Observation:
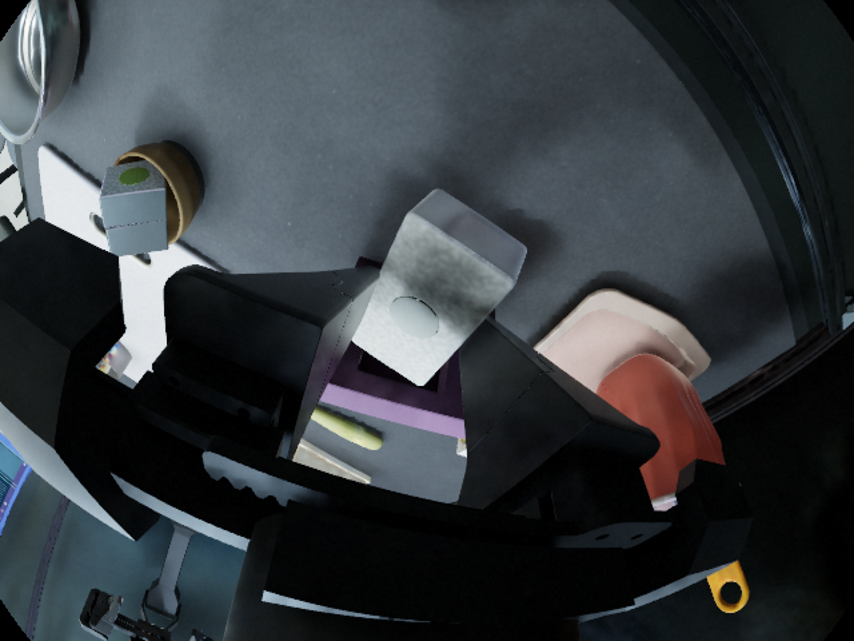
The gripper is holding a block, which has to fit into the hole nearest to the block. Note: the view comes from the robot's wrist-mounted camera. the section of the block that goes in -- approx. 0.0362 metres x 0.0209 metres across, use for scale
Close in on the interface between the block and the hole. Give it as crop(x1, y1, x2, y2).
crop(180, 80, 490, 390)
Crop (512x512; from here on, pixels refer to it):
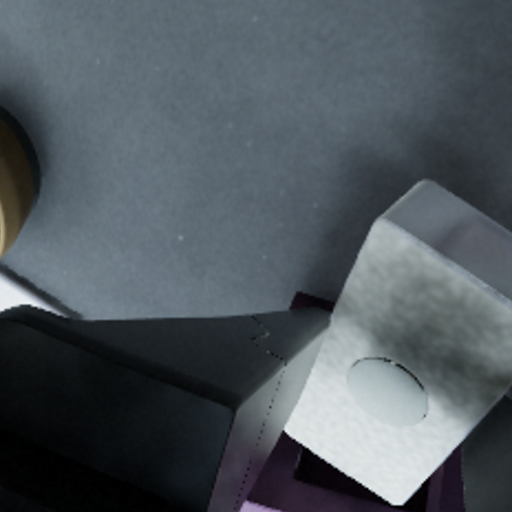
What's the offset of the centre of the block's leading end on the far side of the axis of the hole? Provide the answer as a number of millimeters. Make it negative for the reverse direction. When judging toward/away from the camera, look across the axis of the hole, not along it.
-5.2
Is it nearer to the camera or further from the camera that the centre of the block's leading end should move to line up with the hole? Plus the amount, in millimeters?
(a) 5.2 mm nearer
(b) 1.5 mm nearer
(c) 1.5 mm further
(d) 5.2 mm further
d
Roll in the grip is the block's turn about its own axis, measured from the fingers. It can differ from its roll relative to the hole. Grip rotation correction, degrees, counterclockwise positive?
+16°
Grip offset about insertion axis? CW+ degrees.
+16°
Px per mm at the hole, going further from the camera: 2.8
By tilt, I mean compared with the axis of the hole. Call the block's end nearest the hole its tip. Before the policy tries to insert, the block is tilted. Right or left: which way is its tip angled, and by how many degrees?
Left, 8 degrees
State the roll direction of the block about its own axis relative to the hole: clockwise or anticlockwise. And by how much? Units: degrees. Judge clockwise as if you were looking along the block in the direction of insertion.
Clockwise, 16°
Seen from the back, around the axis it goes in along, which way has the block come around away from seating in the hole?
Clockwise
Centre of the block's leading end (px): (357, 442)
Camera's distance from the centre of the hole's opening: 16.6 cm
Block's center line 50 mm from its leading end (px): (438, 320)
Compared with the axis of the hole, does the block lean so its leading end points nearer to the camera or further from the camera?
Further
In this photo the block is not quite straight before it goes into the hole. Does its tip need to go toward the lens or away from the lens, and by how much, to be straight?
Toward the lens, 3°
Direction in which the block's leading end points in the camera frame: [-0.39, 0.55, 0.74]
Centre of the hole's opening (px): (373, 462)
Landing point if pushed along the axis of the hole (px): (348, 467)
